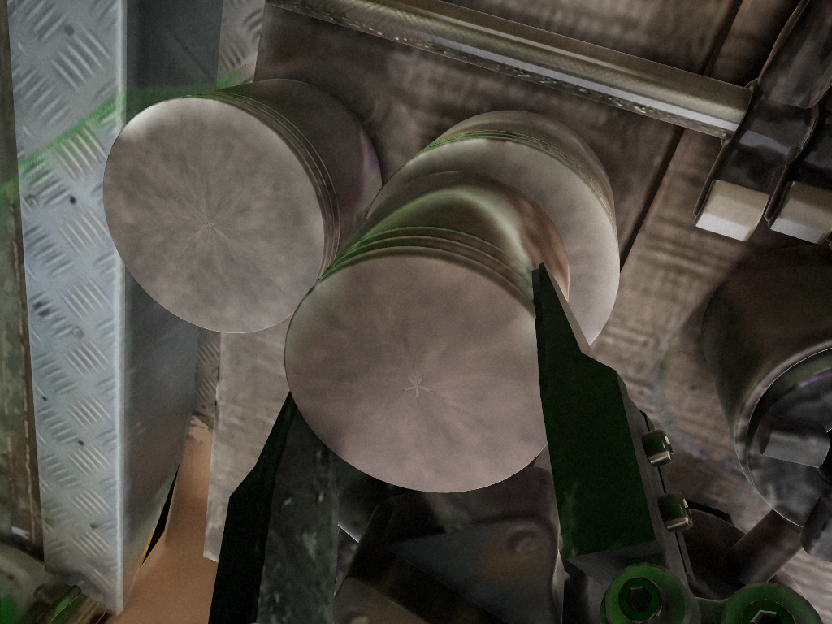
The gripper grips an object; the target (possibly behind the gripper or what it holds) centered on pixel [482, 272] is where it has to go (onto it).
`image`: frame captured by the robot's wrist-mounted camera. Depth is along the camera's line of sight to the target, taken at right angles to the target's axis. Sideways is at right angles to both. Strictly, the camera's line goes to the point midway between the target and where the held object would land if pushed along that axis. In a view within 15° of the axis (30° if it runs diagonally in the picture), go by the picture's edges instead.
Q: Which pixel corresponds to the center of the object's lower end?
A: [460, 274]
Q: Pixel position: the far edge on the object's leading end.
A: [423, 354]
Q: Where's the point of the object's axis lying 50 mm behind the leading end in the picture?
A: [419, 380]
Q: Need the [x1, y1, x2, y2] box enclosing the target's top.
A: [357, 138, 620, 386]
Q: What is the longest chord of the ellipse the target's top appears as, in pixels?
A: 265 px
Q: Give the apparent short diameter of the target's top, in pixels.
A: 244 px
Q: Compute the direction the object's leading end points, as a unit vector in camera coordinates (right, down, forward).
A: [0.22, -0.47, 0.85]
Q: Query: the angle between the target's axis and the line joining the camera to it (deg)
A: 22 degrees
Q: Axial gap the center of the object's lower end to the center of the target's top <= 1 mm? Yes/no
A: No
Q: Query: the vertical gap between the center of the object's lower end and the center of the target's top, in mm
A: 20 mm
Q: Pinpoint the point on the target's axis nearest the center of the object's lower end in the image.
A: [471, 298]
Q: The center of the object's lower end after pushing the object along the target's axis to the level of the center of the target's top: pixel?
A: [472, 250]
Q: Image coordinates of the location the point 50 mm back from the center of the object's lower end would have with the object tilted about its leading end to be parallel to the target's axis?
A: [414, 362]
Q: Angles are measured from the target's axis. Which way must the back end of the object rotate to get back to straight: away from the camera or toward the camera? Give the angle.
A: Toward the camera, 4°
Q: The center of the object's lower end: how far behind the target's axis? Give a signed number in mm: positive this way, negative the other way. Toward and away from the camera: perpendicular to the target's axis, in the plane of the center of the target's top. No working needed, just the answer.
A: -5
